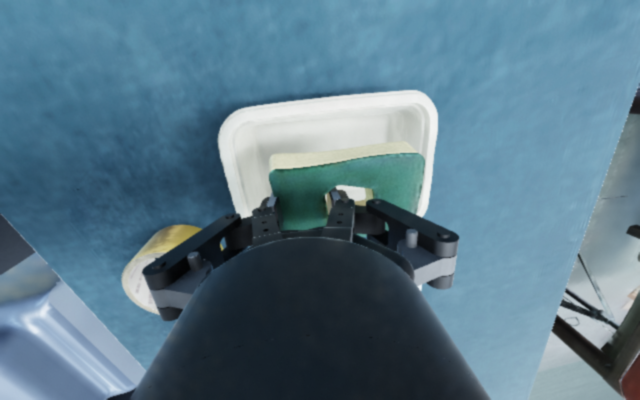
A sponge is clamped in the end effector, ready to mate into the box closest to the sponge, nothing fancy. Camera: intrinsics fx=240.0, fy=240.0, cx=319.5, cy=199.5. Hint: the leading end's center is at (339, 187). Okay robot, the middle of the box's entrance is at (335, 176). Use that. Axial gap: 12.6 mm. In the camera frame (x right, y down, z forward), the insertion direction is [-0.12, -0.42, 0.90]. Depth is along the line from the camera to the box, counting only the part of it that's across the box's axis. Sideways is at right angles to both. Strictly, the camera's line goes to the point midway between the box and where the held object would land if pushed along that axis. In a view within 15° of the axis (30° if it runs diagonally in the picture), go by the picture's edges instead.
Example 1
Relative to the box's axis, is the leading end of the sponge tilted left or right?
right

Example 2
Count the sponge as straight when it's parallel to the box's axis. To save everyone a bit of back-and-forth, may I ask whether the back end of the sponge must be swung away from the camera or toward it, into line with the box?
Toward

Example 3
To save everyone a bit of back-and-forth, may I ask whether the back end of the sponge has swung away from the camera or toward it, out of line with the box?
Away

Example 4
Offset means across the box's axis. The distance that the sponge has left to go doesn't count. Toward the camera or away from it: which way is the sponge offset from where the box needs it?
Away
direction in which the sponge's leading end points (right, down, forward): [-0.08, -0.54, 0.84]
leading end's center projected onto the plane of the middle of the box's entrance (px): (337, 182)
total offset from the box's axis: 6 mm
